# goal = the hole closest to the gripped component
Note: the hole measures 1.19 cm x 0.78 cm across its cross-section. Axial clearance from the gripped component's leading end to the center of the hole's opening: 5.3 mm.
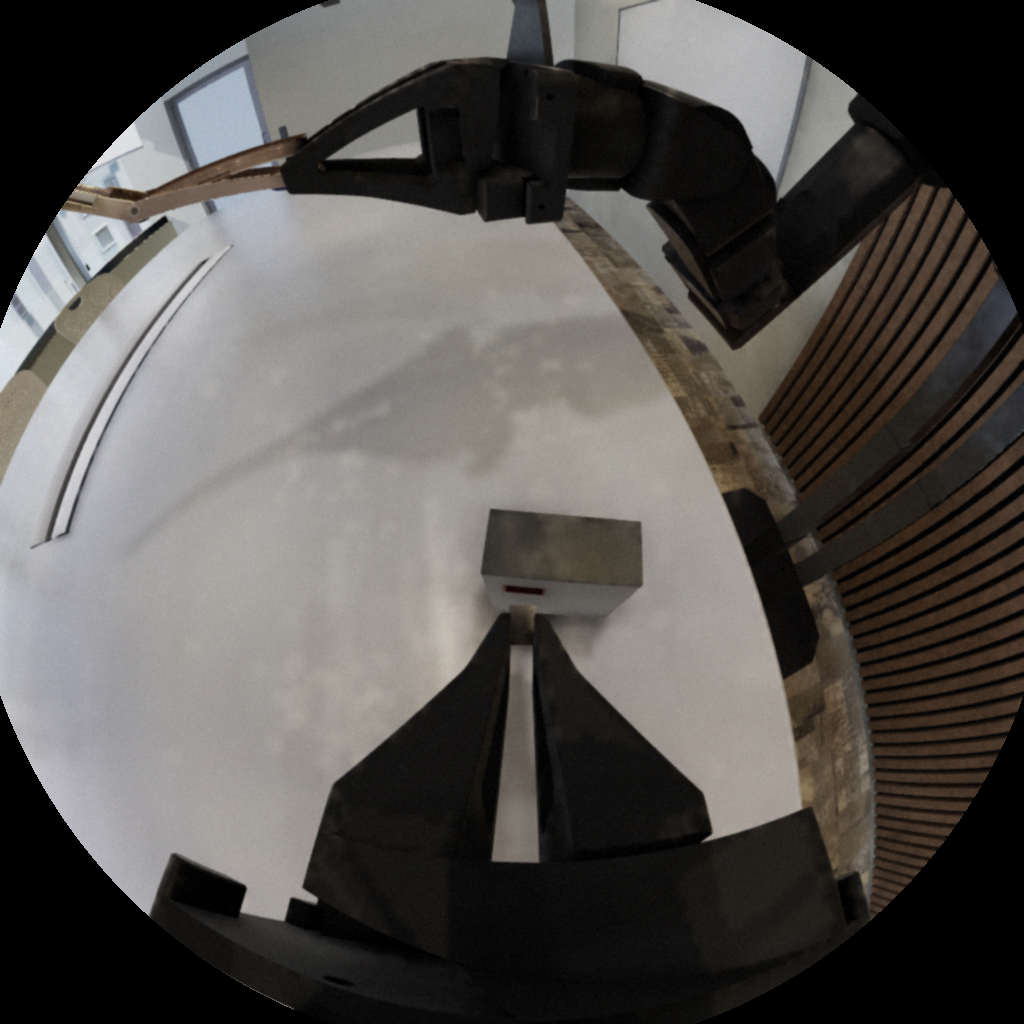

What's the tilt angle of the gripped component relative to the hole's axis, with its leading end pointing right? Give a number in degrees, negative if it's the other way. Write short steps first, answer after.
Leading end at (522, 604)
10 mm back along its center line: (522, 636)
If it were straight, that would be at (519, 636)
The difference has a component of 2.6 px right
At about 3.26 px/mm, that's 2.6 / 3.26 = 0.8 mm
Its tail end leans asin(0.8 / 10) = 5° that way, so its leading end points left
Answer: -5
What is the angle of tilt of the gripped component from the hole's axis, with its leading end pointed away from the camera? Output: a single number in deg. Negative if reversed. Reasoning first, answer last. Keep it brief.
If it were straight, the gripped component would be seen about 78° from end-on
It's seen about 94° from end-on
Its tail end leans 94 - 78 = 16° away from the camera, so its leading end points towards the camera
Answer: -16
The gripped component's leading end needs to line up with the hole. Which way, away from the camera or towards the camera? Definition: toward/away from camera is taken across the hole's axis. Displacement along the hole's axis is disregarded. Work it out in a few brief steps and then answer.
Leading end at (522, 604), hole at (524, 590)
Gap along the axis ≈ 5.3 mm
Pushed straight in, it lands at (524, 588)
Its miss has a component of 2.1 px towards the camera
Scale that way ≈ 0.79 px/mm
Offset = 2.1 / 0.79 = 2.7 mm
Answer: Away
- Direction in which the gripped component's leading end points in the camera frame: [0.02, -0.98, 0.18]
